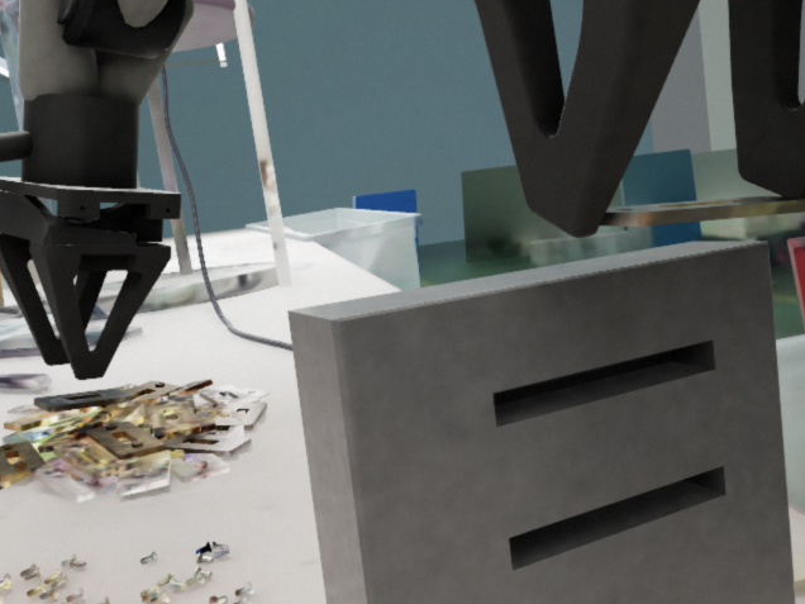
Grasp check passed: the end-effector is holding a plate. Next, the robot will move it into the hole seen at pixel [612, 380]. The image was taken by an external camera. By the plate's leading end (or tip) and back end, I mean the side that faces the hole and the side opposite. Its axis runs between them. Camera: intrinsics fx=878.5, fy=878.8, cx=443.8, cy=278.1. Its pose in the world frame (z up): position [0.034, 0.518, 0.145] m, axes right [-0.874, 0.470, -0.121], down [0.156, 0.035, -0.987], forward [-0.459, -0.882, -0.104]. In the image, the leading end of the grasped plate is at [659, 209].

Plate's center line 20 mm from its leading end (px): [750, 210]
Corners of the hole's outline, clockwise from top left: [492, 393], [712, 339], [715, 369], [496, 427]
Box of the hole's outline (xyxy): [492, 339, 715, 427]
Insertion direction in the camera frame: [-0.47, -0.04, 0.88]
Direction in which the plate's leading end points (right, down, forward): [-0.49, -0.07, 0.87]

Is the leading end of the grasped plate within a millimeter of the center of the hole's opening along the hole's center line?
No
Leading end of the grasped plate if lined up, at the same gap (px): [639, 386]
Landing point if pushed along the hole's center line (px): [631, 210]

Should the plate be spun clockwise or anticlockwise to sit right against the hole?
anticlockwise

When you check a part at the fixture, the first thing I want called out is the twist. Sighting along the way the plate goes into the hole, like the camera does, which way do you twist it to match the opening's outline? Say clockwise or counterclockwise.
counterclockwise

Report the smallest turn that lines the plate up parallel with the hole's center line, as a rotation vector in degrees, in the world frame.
[2, 0, -1]

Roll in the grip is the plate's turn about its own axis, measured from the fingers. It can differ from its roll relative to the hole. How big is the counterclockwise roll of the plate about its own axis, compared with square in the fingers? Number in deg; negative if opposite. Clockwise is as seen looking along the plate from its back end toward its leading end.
-4

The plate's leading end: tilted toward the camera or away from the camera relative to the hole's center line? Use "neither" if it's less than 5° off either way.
neither

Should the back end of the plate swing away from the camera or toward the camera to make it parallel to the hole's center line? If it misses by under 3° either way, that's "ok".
ok

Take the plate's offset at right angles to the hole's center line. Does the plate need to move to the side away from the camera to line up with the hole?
No

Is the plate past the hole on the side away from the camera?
Yes

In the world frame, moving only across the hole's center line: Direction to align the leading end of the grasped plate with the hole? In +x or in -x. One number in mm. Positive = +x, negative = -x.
8.3

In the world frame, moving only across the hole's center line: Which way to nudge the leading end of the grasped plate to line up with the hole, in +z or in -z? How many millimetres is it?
-z, 29.6 mm

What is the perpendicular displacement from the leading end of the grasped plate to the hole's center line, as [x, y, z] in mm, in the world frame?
[8.3, 0.0, -29.6]
